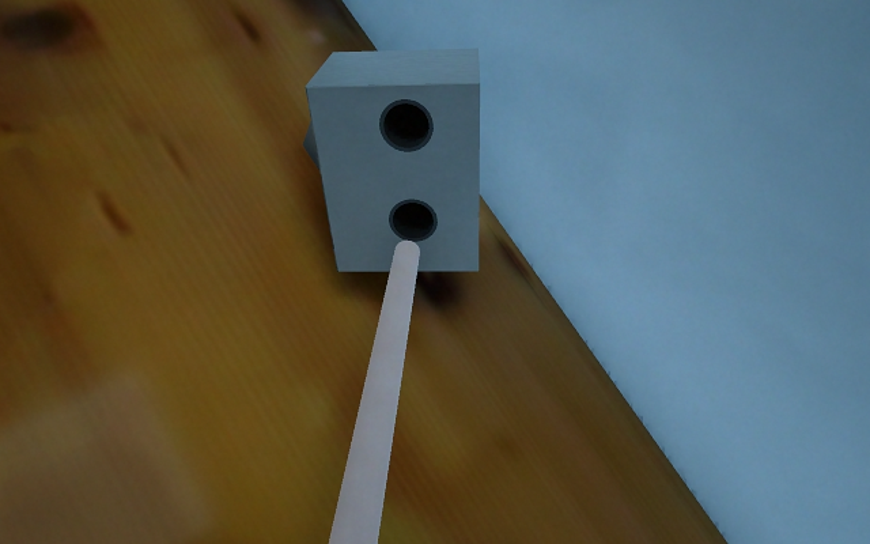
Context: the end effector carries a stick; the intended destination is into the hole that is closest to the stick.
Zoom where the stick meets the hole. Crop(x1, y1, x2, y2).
crop(310, 150, 500, 340)
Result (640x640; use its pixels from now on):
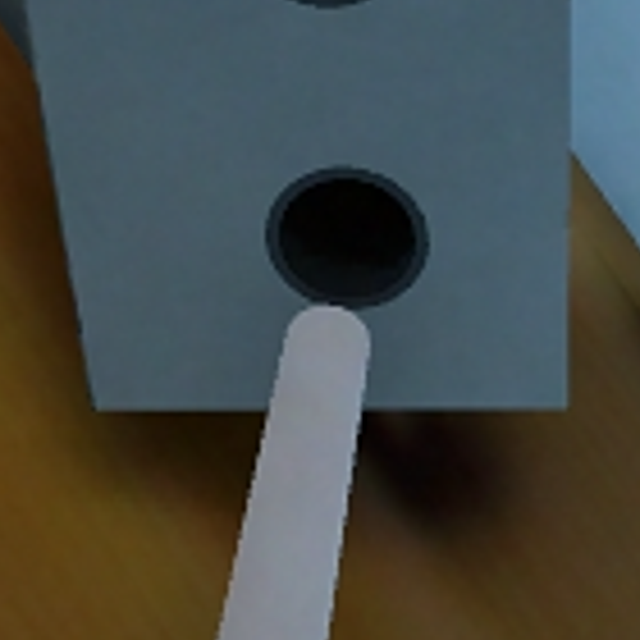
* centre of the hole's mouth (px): (347,240)
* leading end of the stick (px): (328,339)
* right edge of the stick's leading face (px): (369,346)
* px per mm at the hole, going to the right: 10.5
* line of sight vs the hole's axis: 30.5°
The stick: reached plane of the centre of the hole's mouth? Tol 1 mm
no
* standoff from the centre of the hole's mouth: 20.7 mm
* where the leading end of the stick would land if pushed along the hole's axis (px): (348,220)
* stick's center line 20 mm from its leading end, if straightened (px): (304,481)
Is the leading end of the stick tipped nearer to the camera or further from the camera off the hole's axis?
further
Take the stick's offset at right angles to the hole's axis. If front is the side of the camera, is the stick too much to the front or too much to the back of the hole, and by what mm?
Too much to the front, 2.1 mm.
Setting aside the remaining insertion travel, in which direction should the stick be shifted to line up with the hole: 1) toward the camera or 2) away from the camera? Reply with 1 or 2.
2
